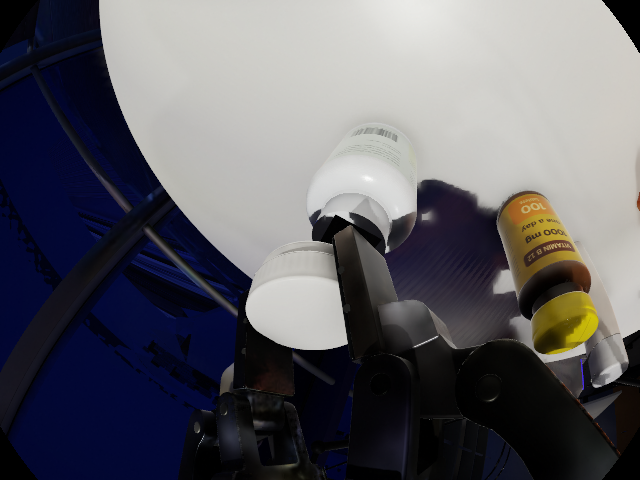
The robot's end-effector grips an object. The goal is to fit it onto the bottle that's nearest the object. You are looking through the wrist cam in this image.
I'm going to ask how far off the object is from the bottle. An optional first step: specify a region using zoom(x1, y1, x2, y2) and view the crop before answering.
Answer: zoom(220, 140, 430, 350)
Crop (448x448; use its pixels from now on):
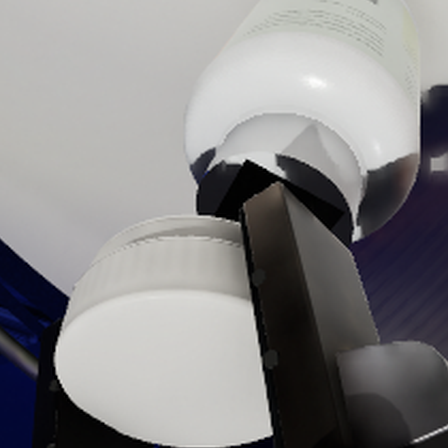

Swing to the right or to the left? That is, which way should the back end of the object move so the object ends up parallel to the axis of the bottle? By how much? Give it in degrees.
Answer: Left, 15°

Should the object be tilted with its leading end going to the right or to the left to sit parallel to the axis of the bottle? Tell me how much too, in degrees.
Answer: Right, 15°

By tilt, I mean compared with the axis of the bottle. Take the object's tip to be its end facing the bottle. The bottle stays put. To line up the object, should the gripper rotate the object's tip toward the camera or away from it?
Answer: Rotate the tip 8° toward the camera.

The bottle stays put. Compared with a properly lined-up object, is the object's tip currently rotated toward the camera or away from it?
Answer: The tip is rotated 8° away from the camera.

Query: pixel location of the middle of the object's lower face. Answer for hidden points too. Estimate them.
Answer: (194, 302)

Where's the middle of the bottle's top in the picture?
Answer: (272, 220)

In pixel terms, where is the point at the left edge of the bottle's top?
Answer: (196, 189)

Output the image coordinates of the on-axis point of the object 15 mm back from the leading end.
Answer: (188, 376)

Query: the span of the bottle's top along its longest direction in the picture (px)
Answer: 161 px

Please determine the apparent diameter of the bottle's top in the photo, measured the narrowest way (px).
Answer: 118 px

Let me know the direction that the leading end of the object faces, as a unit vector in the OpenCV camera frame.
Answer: [0.03, -0.61, 0.79]

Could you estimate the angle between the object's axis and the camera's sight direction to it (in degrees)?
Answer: 47°

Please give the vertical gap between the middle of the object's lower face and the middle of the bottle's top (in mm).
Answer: 25.2 mm

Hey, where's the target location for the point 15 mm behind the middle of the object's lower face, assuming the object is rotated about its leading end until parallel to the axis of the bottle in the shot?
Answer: (160, 376)

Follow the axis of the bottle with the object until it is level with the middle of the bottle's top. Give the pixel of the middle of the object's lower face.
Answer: (237, 206)

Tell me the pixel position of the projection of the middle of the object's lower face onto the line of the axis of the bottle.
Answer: (235, 319)
